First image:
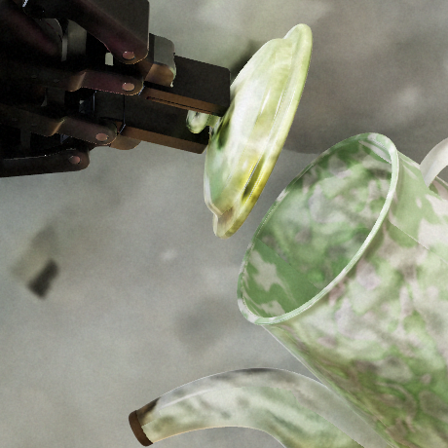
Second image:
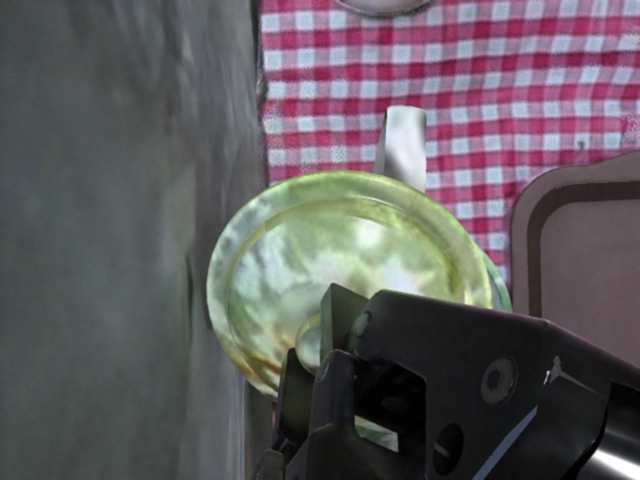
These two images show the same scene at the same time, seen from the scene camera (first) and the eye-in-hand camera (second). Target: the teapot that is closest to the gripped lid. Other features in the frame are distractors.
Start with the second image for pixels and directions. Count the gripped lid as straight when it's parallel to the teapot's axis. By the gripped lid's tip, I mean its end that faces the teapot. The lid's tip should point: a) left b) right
a
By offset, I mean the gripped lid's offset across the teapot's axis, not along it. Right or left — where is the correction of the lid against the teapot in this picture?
Right
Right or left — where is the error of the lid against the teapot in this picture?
Left
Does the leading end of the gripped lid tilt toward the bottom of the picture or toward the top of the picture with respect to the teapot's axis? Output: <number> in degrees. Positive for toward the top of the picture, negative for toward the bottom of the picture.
18
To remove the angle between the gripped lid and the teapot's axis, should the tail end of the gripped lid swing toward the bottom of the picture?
no
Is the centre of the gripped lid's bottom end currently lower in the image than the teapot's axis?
no
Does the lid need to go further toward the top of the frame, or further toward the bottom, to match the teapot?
Further toward the bottom
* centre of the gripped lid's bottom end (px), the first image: x=266, y=133
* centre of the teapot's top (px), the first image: x=315, y=226
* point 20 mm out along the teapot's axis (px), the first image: x=280, y=199
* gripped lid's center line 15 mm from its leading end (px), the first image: x=233, y=119
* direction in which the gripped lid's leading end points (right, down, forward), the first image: [0.92, 0.37, 0.12]
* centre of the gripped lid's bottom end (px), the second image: x=344, y=304
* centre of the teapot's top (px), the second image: x=395, y=326
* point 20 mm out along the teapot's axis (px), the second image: x=401, y=335
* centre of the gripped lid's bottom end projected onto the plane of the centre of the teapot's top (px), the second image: x=342, y=293
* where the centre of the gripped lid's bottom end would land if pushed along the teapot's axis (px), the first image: x=326, y=181
